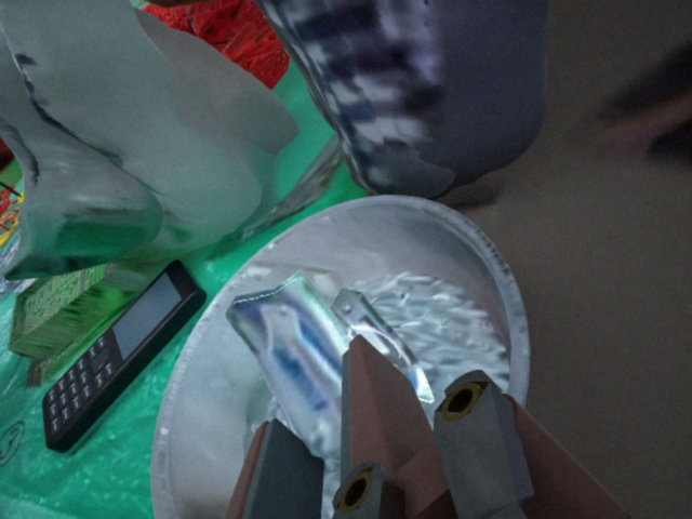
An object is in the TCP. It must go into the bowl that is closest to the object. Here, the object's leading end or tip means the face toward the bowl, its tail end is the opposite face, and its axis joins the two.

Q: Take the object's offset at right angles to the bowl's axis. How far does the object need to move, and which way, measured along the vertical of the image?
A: 0.8 mm toward the top

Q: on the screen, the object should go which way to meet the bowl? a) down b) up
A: b

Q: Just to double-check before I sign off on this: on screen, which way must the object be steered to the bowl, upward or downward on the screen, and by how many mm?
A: Upward, 0.8 mm

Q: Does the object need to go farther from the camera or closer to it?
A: Farther from the camera, by 16.3 mm.

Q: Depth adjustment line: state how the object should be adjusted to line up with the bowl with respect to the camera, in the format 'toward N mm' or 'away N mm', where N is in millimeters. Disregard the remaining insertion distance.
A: away 16.3 mm

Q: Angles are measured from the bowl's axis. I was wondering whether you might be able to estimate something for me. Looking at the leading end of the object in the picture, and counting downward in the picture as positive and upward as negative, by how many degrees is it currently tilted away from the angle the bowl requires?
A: -11°

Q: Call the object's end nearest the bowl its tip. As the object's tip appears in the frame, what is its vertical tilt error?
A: Tip tilted up

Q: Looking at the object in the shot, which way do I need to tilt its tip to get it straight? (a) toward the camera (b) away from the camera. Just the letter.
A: a
